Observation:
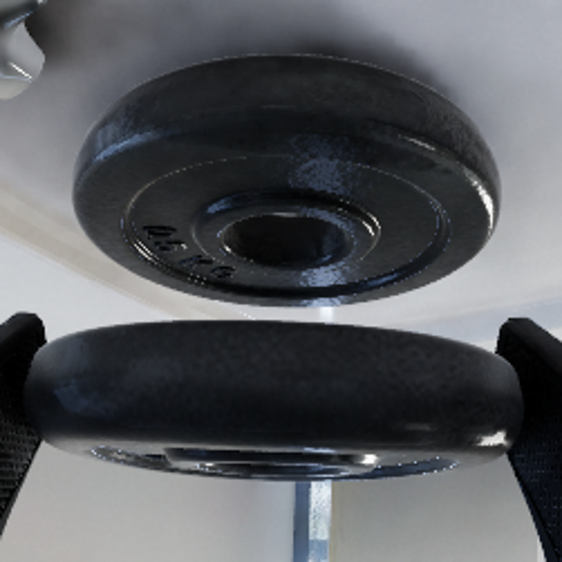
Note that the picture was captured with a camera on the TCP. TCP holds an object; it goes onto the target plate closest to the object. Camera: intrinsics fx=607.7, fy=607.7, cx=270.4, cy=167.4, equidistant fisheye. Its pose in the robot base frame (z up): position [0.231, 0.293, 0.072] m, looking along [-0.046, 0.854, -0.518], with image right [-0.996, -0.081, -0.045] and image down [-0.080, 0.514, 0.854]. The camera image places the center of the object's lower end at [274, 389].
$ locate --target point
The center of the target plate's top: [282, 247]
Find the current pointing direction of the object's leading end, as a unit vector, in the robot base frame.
[0.01, 0.03, -1.00]
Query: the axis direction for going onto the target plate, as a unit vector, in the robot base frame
[0.00, 0.00, -1.00]
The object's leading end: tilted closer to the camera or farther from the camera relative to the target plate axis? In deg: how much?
farther, 1°
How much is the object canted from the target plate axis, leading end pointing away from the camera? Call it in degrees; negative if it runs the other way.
1
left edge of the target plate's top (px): [81, 236]
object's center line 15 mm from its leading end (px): [271, 464]
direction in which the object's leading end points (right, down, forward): [0.04, -0.84, 0.54]
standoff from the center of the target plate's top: 31.0 mm
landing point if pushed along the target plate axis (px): [280, 246]
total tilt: 2°
